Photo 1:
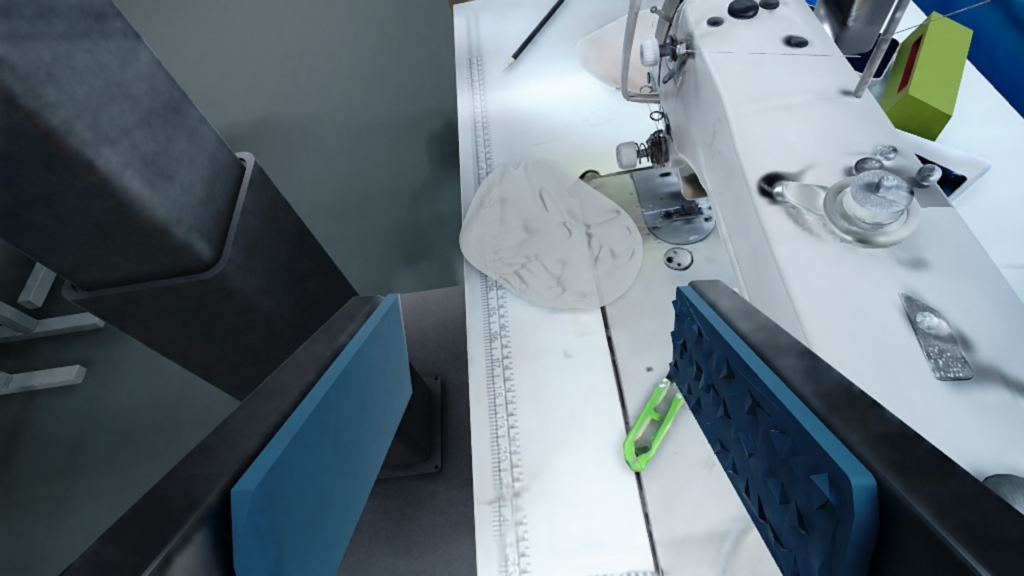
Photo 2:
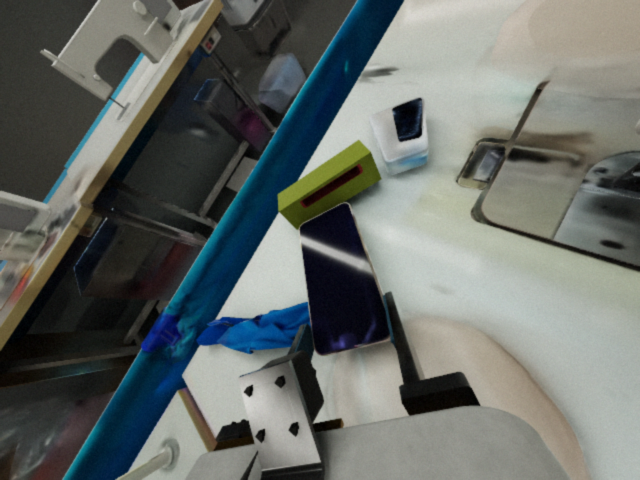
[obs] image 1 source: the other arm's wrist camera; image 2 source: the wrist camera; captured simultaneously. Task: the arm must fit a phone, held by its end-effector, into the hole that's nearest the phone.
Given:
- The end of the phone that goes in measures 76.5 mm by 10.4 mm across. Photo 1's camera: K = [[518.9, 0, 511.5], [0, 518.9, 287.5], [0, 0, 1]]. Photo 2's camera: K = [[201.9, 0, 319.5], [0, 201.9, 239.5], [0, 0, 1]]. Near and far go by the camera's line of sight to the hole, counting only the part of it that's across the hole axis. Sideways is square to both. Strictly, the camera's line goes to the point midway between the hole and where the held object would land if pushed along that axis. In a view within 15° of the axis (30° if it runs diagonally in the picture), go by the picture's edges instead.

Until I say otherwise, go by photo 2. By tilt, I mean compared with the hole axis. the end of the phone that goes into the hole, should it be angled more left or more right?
left
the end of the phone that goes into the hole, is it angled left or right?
right
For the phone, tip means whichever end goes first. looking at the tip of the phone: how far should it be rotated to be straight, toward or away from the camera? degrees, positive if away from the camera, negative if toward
+10°
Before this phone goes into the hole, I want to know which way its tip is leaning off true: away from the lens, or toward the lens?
Toward the lens
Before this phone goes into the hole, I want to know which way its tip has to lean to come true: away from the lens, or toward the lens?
Away from the lens
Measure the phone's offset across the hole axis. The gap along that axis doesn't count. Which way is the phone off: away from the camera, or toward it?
away
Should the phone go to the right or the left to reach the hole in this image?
The right
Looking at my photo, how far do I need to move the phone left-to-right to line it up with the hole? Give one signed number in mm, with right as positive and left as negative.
+20.6 mm
